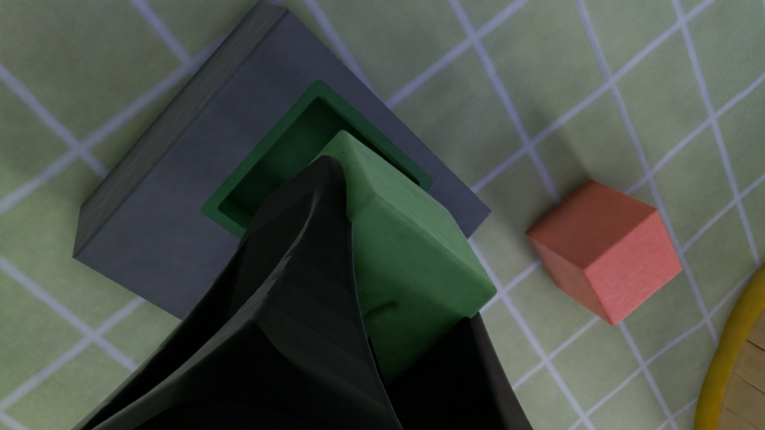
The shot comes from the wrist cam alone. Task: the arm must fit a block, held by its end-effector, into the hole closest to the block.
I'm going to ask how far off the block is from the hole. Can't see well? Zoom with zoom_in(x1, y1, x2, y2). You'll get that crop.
zoom_in(90, 30, 490, 430)
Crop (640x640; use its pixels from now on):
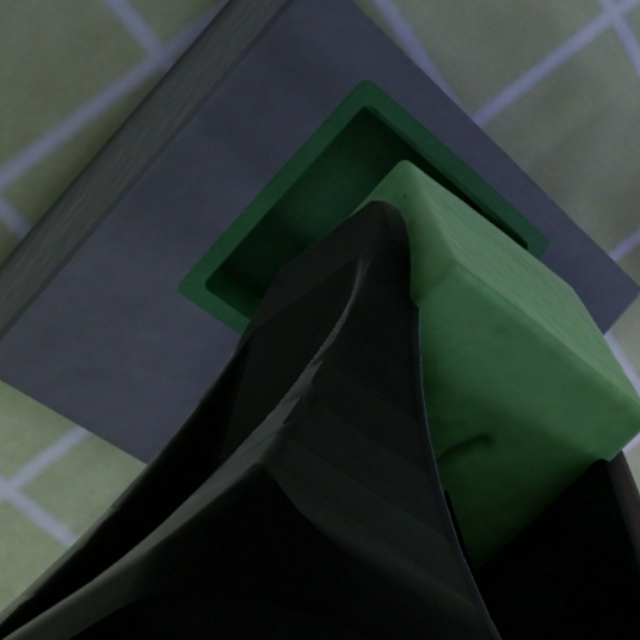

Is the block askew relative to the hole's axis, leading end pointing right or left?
right

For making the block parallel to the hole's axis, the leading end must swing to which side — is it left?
yes

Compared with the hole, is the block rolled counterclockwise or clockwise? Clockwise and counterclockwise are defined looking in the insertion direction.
counterclockwise

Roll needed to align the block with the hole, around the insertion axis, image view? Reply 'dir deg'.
cw 3

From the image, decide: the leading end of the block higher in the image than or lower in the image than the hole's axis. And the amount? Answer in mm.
0 mm

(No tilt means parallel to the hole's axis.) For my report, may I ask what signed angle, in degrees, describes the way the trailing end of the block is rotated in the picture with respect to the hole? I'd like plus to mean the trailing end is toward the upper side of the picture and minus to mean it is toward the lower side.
-4°

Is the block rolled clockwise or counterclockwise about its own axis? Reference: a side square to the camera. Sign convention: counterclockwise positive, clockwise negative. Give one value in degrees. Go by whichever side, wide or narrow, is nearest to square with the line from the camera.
28

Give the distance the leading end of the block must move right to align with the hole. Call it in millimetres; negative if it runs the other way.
0

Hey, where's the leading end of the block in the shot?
(416, 310)

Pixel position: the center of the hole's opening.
(376, 264)

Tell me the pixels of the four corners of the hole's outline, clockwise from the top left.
(369, 93), (530, 245), (382, 414), (202, 285)

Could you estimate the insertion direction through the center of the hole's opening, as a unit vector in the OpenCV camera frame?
[-0.37, -0.35, 0.86]

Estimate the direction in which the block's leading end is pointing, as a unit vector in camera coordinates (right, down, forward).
[-0.22, -0.43, 0.87]

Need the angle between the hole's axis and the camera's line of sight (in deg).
25 degrees

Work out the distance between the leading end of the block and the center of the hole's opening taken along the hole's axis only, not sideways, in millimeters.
22 mm

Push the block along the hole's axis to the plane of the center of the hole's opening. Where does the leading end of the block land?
(373, 263)
